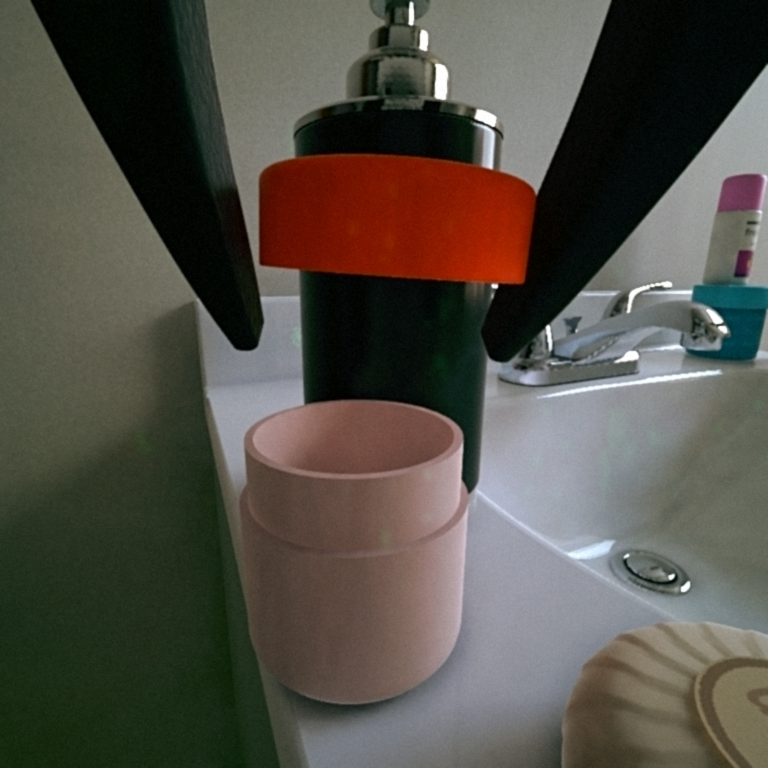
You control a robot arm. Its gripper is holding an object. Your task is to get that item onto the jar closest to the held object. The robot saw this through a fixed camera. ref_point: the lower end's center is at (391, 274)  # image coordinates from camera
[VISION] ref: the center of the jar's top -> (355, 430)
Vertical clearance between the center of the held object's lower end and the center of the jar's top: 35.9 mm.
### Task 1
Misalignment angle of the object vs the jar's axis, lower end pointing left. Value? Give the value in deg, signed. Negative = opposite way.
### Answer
3
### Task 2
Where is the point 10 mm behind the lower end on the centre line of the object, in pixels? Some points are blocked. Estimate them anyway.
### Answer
(395, 225)
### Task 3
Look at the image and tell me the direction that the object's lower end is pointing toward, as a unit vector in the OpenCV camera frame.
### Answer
[-0.07, 0.97, 0.25]
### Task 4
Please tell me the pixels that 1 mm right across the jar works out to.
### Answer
4.2
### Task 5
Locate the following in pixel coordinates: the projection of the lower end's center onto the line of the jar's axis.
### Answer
(354, 273)
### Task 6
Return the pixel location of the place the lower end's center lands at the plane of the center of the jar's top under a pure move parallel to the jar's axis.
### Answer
(389, 431)
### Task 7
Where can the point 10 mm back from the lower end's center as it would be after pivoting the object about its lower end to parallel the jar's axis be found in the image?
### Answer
(392, 224)
